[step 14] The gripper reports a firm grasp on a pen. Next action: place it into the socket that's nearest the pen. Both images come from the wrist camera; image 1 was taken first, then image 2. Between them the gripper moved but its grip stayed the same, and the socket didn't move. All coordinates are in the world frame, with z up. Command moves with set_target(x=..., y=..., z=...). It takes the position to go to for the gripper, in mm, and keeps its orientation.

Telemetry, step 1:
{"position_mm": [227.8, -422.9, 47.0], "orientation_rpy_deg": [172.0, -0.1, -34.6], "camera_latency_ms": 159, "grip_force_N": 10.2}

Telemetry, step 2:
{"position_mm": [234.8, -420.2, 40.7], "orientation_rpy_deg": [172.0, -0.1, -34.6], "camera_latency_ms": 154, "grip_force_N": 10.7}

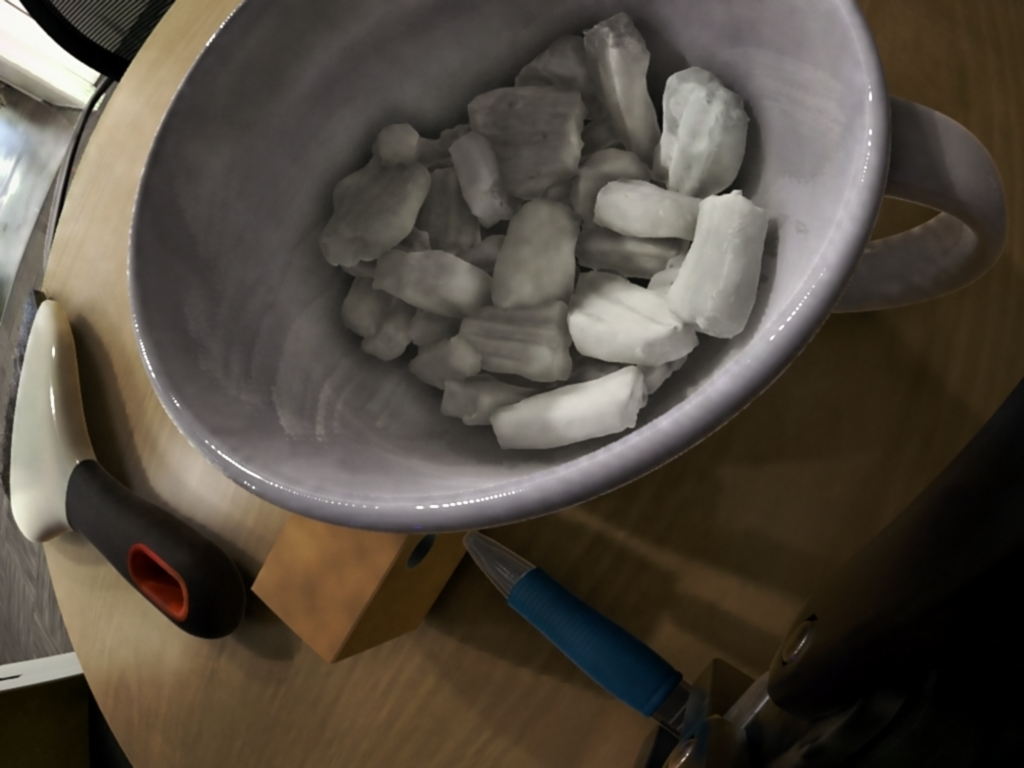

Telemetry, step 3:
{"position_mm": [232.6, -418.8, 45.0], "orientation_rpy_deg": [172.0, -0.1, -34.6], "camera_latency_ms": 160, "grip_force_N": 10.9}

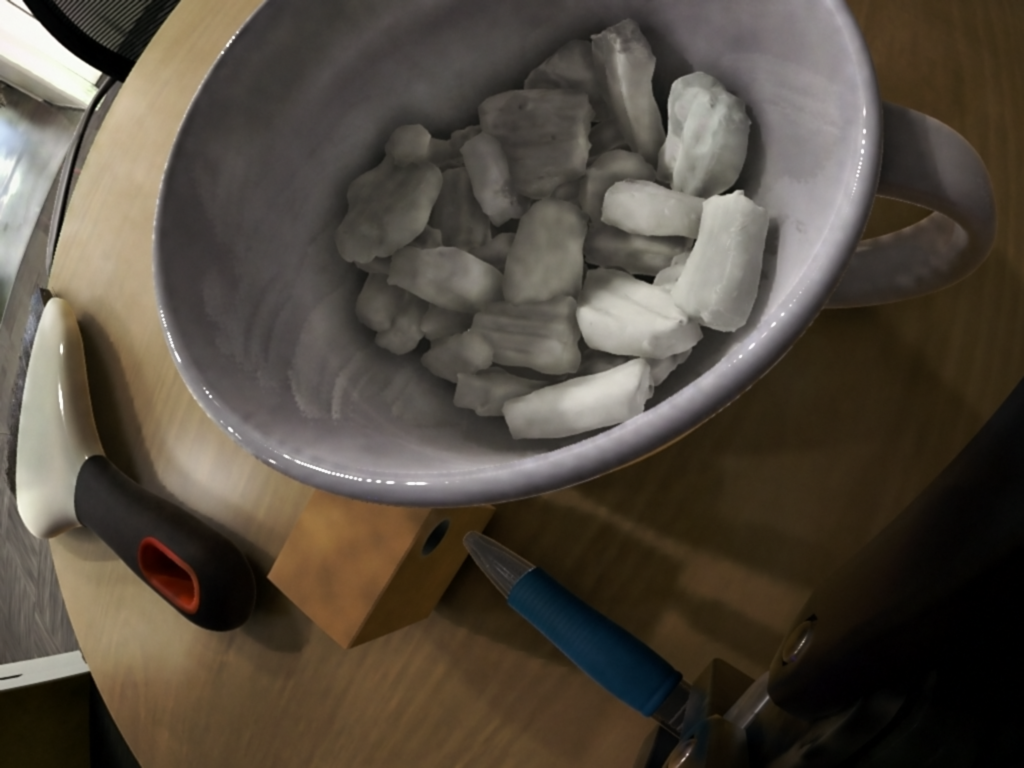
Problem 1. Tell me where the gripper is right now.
[232.6, -418.8, 45.0]
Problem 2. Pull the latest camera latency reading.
160 ms
